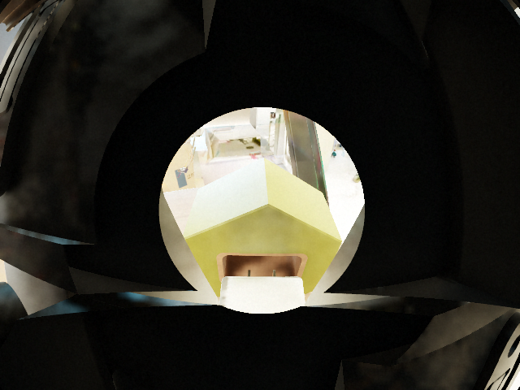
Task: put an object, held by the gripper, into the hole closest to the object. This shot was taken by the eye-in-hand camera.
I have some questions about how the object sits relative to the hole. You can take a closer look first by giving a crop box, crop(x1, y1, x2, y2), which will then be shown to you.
crop(190, 210, 340, 360)
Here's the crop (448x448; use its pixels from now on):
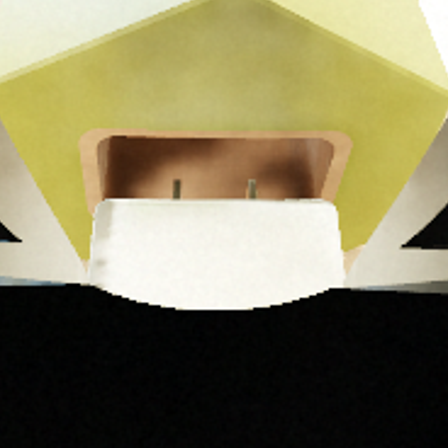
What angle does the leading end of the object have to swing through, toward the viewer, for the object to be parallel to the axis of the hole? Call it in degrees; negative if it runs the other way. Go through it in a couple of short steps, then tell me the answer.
Leading end at [214, 187]
20 mm back along its center line: [215, 293]
If it were straight, that would be at [218, 289]
The difference has a component of 3.3 px away from the viewer
At about 2.66 px/mm, that's 3.3 / 2.66 = 1.2 mm
Its back end leans asin(1.2 / 20) = 3° that way, so its leading end points toward the viewer
So: -3
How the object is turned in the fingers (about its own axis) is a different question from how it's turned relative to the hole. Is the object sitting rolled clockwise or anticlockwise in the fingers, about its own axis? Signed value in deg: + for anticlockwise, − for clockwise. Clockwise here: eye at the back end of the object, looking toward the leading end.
-1
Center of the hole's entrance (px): [213, 182]
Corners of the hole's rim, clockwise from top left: [94, 134], [339, 137], [313, 218], [103, 217]
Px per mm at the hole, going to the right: 5.8
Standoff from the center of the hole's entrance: 0.9 mm
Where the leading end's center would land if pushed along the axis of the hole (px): [214, 183]
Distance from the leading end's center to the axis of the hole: 0.4 mm
